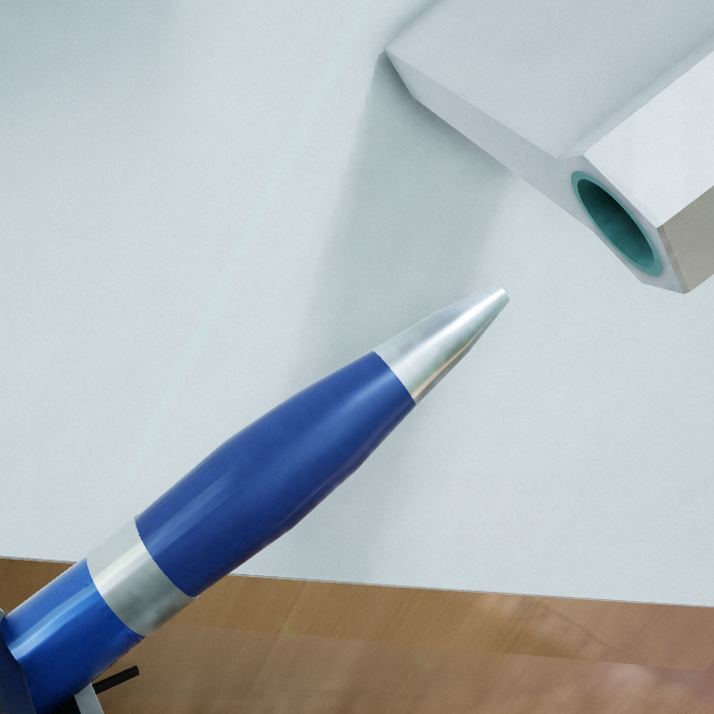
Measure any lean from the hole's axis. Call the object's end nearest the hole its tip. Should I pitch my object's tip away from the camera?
No.
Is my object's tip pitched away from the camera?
Yes.
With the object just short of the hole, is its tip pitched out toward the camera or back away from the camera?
Back away from the camera
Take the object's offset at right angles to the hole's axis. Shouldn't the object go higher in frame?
No
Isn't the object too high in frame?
Yes
